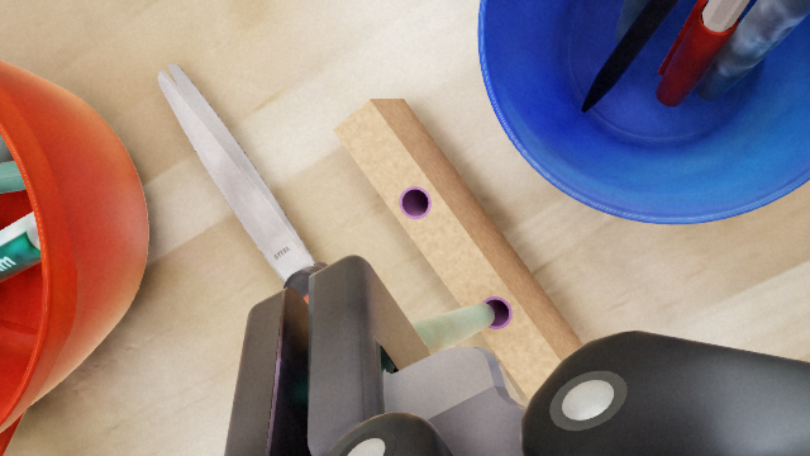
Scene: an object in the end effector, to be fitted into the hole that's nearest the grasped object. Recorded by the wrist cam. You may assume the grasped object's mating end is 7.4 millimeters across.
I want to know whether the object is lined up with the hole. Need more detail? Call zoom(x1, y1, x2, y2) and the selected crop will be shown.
zoom(420, 240, 550, 370)
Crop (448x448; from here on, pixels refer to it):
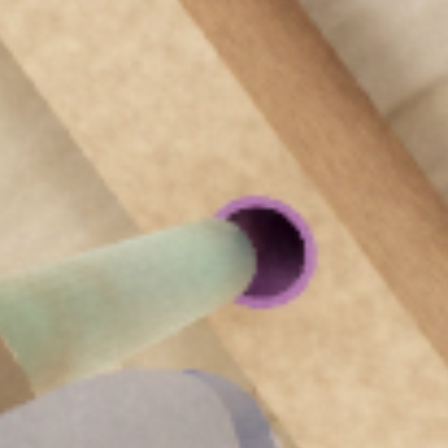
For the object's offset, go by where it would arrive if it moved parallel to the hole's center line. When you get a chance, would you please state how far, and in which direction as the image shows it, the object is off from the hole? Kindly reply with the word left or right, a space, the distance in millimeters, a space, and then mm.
left 4 mm
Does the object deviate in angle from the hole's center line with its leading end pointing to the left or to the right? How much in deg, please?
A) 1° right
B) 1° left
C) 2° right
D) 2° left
D
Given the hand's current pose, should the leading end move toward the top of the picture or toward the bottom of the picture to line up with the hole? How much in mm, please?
1 mm up
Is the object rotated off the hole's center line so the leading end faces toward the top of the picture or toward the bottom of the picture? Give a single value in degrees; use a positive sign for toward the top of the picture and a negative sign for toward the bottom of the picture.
-12
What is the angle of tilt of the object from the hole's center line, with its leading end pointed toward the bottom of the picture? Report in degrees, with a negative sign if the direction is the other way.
+12
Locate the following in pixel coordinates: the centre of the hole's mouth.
[258, 252]
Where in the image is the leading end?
[214, 260]
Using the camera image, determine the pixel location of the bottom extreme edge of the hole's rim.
[258, 298]
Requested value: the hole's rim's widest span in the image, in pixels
96
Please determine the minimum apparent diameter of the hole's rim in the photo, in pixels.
90
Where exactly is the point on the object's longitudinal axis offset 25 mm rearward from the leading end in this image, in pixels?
[173, 276]
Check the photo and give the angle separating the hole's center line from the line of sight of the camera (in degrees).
17
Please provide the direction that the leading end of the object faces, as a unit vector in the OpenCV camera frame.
[0.22, 0.05, 0.97]
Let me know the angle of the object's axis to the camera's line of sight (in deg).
8
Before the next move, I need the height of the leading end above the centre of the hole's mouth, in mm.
1
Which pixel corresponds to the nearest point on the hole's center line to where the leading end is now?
[257, 255]
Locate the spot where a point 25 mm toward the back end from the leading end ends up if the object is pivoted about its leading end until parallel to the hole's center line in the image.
[161, 341]
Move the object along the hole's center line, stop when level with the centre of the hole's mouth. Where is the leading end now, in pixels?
[216, 257]
